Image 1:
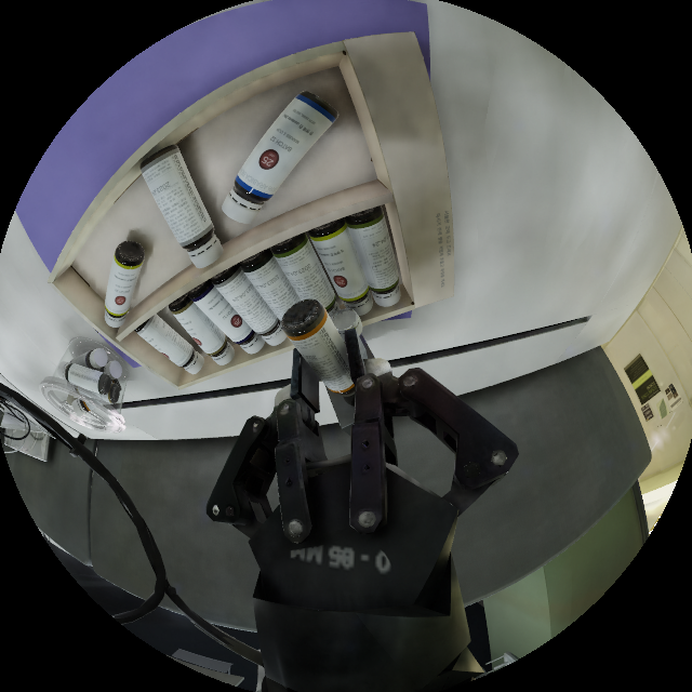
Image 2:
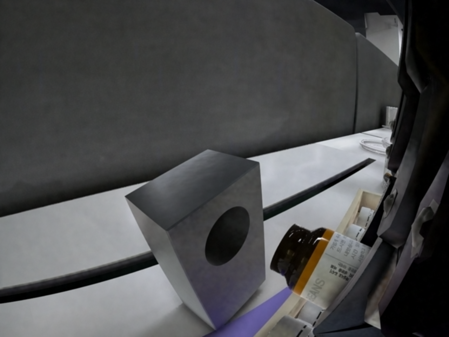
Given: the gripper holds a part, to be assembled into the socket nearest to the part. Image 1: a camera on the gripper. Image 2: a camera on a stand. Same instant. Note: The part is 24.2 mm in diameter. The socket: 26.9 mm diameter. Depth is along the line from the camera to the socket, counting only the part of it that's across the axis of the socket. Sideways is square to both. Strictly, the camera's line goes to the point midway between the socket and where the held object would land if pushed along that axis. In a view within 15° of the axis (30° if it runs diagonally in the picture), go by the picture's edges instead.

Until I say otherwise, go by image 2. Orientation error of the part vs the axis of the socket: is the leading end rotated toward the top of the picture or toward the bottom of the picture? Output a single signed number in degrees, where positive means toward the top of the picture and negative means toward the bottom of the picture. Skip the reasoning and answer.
3
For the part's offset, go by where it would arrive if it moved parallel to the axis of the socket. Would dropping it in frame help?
Yes
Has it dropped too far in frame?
No
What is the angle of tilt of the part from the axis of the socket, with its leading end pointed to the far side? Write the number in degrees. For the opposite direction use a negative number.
-6
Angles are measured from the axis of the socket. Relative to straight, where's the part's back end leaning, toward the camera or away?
It's leaning away from the camera.
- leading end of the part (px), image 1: (348, 385)
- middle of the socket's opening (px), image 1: (358, 390)
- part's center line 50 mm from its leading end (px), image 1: (316, 339)
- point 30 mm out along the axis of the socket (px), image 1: (347, 372)
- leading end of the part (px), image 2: (284, 247)
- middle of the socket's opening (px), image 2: (229, 237)
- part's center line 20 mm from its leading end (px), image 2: (335, 272)
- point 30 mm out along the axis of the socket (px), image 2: (294, 270)
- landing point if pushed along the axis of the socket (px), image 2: (233, 223)
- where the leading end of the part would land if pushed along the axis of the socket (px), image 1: (357, 397)
